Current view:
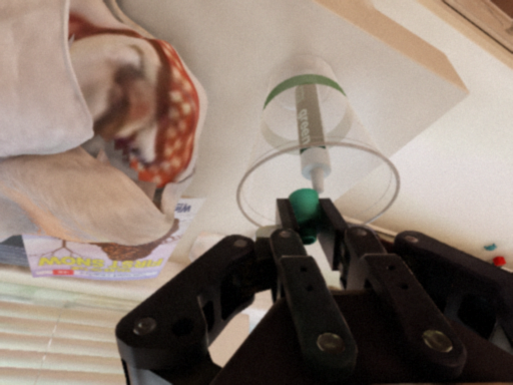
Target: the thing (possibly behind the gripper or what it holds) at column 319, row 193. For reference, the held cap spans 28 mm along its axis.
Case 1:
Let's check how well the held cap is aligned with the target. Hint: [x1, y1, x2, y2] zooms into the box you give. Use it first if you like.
[240, 160, 350, 270]
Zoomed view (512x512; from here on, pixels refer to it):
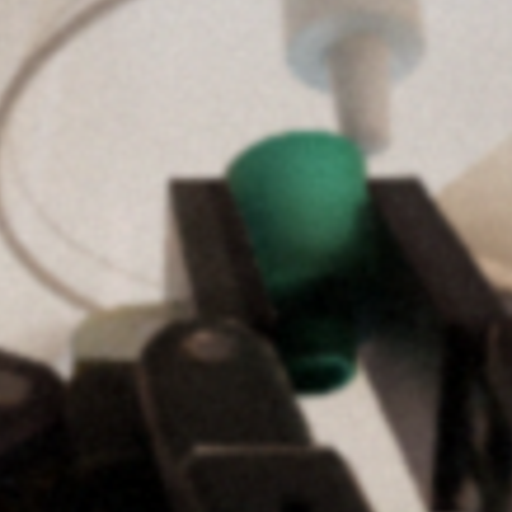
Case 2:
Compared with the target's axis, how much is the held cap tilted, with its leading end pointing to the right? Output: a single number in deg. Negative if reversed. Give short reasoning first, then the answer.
Leading end at [292, 170]
20 mm back along its center line: [305, 317]
If it were straight, that would be at [306, 317]
The difference has a component of 0.7 px to the left
At about 9.06 px/mm, that's 0.7 / 9.06 = 0.1 mm
Its back end leans asin(0.1 / 20) = 0° that way
Final answer: 0
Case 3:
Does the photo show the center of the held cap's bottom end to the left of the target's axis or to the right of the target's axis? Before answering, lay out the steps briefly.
Leading end at [292, 170], target at [368, 153]
Gap along the axis ≈ 2.9 mm
Pushed straight on, it lands at [290, 150]
Its miss has a component of 77.3 px to the left
Scale that way ≈ 8.4 px/mm
Offset = 77.3 / 8.4 = 9.2 mm
Final answer: Left
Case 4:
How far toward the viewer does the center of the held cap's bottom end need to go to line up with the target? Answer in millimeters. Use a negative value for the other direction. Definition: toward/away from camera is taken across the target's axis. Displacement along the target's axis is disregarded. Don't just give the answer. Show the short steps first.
Leading end at [292, 170], target at [368, 153]
Gap along the axis ≈ 2.9 mm
Pushed straight on, it lands at [290, 150]
Its miss has a component of 11.3 px toward the viewer
Scale that way ≈ 4.81 px/mm
Offset = 11.3 / 4.81 = 2.3 mm
Final answer: -2.3
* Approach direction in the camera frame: [0.01, -0.81, 0.59]
